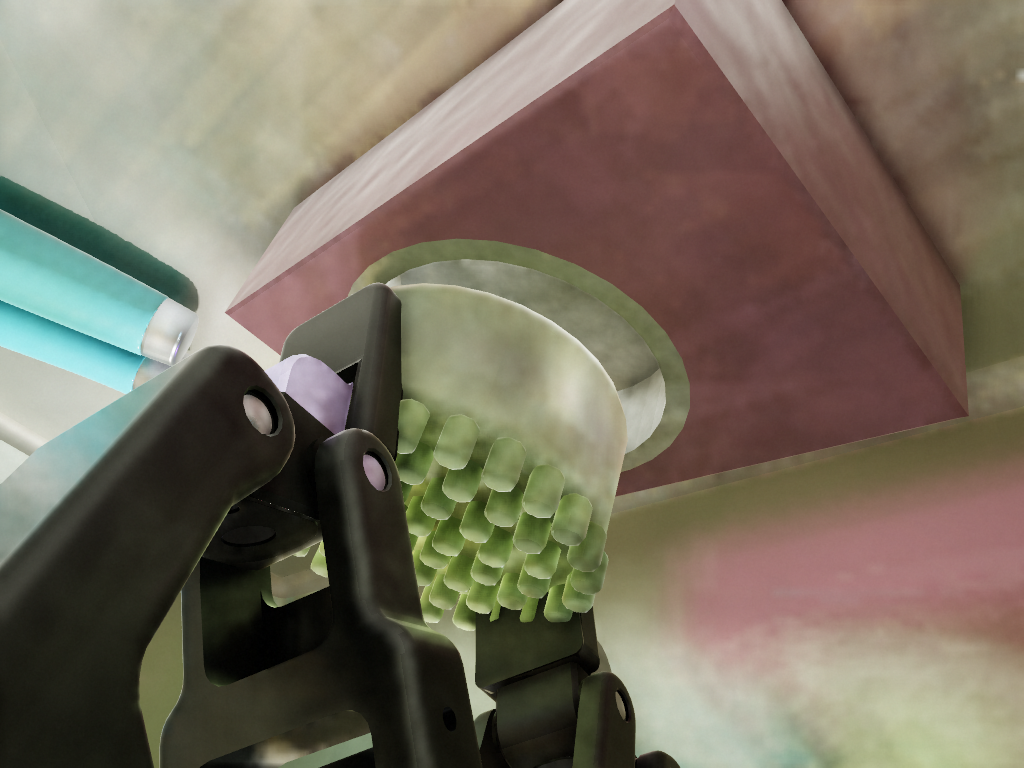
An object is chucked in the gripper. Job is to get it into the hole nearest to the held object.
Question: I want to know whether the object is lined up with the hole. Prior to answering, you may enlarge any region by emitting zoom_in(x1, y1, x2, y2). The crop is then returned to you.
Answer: zoom_in(250, 0, 860, 610)
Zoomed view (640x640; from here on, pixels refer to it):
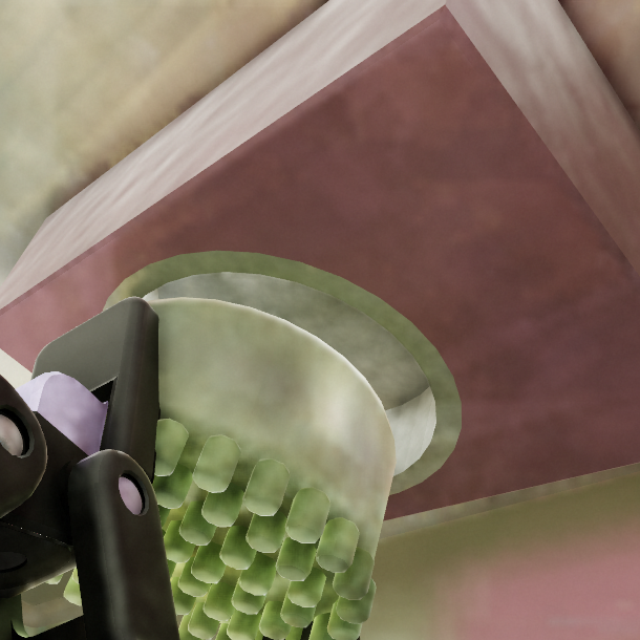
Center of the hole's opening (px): (273, 394)
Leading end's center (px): (235, 411)
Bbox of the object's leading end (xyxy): [87, 291, 392, 504]
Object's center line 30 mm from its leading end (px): (182, 549)
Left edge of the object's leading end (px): (86, 355)
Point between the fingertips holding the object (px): (208, 436)
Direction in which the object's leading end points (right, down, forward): [0.26, -0.74, 0.61]
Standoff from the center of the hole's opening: 9.1 mm
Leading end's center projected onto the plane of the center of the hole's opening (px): (250, 374)
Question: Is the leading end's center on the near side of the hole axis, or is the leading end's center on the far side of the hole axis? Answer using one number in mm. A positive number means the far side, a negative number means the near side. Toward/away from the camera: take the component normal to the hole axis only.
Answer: -3.6
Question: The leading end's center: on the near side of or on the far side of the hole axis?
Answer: Near side
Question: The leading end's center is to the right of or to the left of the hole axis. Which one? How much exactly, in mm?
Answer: Left, 5.5 mm
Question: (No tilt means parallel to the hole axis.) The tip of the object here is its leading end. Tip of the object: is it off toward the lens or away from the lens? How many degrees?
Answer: Away from the lens, 2°
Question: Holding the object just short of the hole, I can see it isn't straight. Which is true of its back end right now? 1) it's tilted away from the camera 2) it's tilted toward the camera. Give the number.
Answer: 2
